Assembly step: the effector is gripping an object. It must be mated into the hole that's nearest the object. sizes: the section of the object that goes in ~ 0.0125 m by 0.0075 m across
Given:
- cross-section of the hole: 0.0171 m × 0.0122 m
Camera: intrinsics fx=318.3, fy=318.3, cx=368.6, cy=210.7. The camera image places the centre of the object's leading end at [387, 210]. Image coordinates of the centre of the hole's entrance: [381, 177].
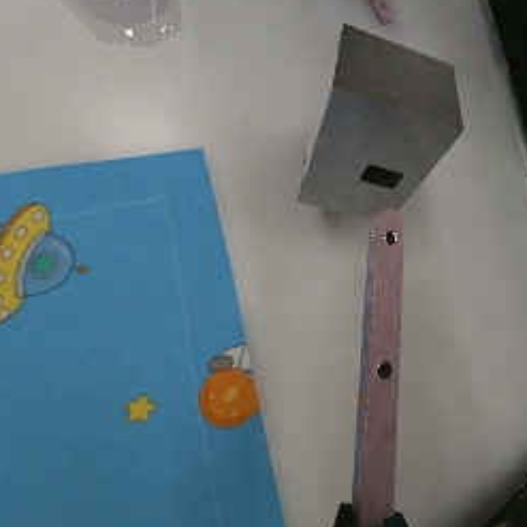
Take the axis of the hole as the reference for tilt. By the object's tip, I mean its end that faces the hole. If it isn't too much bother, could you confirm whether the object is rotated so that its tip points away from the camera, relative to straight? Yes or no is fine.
No

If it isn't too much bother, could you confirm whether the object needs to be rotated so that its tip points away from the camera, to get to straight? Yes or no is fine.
Yes

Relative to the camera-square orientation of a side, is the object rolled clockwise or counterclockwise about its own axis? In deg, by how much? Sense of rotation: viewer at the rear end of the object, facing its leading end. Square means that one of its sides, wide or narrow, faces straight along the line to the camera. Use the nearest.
Can't tell exactly from this view: probably between 34 degrees clockwise and 6 degrees clockwise. A closer look or another angle would help.

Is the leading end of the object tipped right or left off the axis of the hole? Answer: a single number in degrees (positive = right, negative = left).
+2

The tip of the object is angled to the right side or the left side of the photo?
It is angled to the right side.

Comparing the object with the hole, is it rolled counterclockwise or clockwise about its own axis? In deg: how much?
Hard to tell from this view: probably between 17 degrees clockwise and 12 degrees counterclockwise. A closer look or another angle would help.

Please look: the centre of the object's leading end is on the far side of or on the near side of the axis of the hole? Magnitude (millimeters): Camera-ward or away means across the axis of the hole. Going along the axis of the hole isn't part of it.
2.0 mm to the near side

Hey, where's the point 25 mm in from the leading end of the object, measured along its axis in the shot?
[384, 273]

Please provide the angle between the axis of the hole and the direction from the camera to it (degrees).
51

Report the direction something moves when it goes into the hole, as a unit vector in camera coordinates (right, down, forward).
[0.05, -0.84, 0.55]

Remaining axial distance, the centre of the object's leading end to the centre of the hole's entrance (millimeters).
18.9 mm

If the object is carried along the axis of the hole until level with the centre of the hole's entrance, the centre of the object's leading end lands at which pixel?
[388, 174]

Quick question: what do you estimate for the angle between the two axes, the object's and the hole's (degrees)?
15
